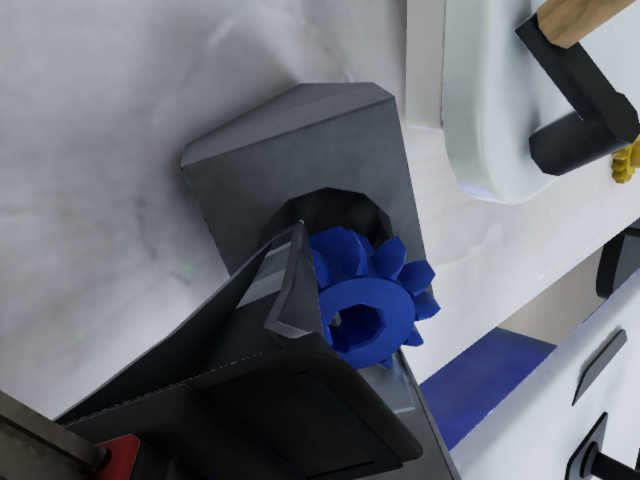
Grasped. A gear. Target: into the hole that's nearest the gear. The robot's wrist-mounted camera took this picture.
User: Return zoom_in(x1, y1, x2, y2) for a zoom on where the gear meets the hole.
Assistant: zoom_in(210, 130, 470, 390)
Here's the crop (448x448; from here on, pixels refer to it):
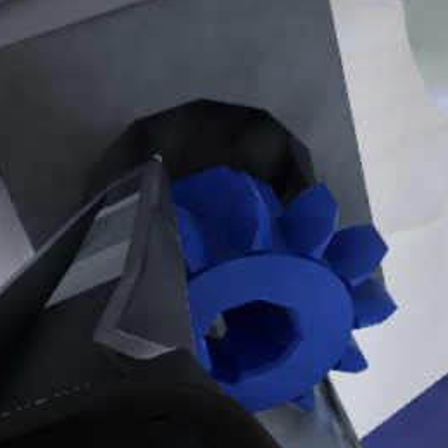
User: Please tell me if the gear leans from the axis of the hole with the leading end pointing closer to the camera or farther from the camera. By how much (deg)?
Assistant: closer, 5°
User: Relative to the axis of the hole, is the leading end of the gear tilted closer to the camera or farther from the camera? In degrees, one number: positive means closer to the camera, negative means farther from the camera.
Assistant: 5
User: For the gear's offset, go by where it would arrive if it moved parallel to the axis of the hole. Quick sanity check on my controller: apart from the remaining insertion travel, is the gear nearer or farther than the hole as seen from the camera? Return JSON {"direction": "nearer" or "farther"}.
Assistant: {"direction": "farther"}
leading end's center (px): (209, 229)
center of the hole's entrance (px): (201, 214)
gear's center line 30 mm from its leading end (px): (251, 340)
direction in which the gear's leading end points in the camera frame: [-0.20, -0.54, 0.82]
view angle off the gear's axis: 38°
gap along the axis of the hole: 2.0 mm
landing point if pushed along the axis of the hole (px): (207, 224)
